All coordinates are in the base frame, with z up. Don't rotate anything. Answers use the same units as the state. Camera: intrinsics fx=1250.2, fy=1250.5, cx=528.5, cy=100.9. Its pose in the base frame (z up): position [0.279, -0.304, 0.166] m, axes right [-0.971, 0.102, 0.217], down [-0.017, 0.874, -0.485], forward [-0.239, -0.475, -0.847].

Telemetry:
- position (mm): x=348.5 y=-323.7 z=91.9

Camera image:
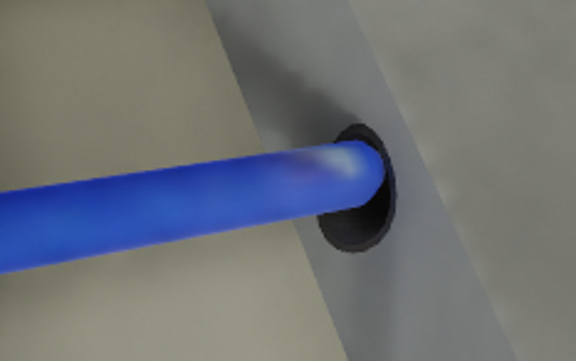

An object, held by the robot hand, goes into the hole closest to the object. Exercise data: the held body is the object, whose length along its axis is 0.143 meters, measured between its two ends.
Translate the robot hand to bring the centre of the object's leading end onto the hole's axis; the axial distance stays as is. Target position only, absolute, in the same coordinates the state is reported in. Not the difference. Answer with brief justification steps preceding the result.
Now at x=348.5 y=-323.7 z=91.9
Move by x=1.5 y=0.5 z=-3.8
x: 348.5 + 1.5 = 350.0
y: -323.7 + 0.5 = -323.2
z: 91.9 - 3.8 = 88.1
Final answer: x=350.0 y=-323.2 z=88.1
